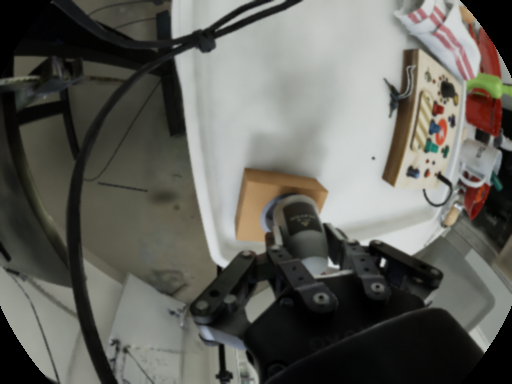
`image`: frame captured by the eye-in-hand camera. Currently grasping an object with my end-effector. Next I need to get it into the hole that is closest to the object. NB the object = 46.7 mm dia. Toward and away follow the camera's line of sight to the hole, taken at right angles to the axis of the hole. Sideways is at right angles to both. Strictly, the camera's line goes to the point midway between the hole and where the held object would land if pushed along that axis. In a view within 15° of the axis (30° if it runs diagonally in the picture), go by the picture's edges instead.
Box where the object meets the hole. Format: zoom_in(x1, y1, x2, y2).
zoom_in(200, 130, 360, 290)
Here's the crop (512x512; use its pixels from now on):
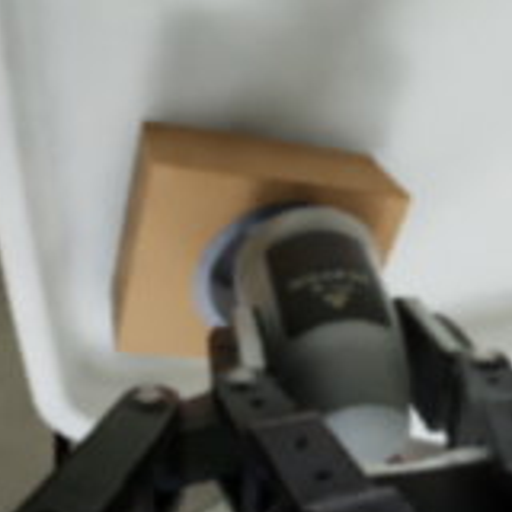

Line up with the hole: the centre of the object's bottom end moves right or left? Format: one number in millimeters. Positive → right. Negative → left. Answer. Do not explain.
-9.4

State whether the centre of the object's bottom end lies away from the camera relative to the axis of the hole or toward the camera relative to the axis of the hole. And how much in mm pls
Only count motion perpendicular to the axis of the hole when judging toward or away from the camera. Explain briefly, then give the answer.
Leading end at [305, 269], hole at [278, 279]
Gap along the axis ≈ 8.1 mm
Pushed straight in, it lands at [298, 256]
Its miss has a component of 11.2 px toward the camera
Scale that way ≈ 2.37 px/mm
Offset = 11.2 / 2.37 = 4.7 mm
=> Toward, 4.7 mm
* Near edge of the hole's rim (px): [250, 226]
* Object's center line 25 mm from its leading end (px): [320, 320]
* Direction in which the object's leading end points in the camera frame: [0.00, -0.48, 0.88]
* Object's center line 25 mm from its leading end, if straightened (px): [332, 318]
